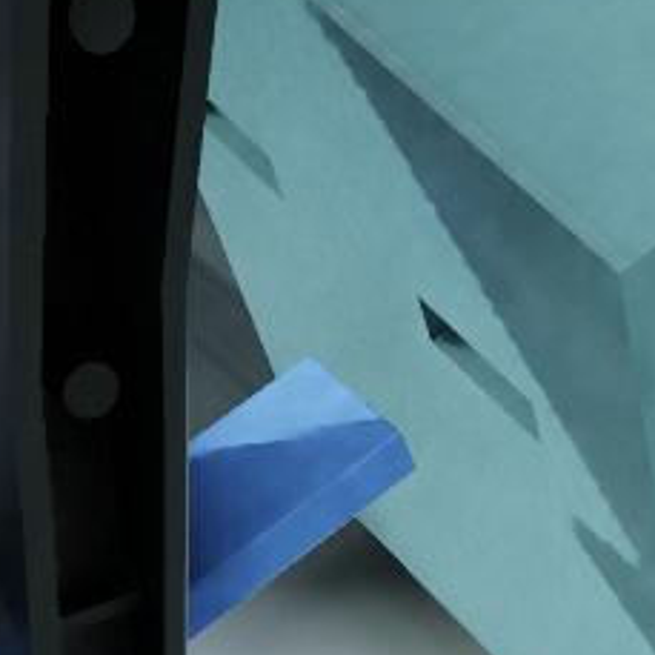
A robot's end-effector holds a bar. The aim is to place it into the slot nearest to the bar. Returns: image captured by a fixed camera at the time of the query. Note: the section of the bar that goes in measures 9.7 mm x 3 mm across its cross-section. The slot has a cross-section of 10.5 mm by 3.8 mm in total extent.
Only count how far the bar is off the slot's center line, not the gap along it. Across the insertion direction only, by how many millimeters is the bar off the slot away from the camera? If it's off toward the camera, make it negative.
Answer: -1 mm
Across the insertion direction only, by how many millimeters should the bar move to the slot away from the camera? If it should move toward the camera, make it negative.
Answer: +1 mm
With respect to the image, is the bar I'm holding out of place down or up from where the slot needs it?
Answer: up
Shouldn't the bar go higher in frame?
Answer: No
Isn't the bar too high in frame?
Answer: Yes
